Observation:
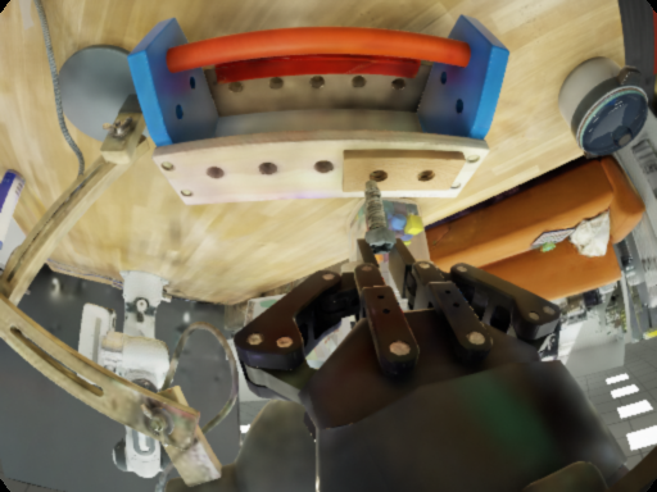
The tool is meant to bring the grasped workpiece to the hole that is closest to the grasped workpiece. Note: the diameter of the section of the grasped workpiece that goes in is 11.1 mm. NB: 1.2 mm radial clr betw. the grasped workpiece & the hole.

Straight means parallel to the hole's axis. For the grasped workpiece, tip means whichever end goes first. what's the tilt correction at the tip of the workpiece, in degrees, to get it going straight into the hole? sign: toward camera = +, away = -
+5°
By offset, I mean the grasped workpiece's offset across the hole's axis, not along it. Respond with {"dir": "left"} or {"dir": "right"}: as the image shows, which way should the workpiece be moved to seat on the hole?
{"dir": "right"}
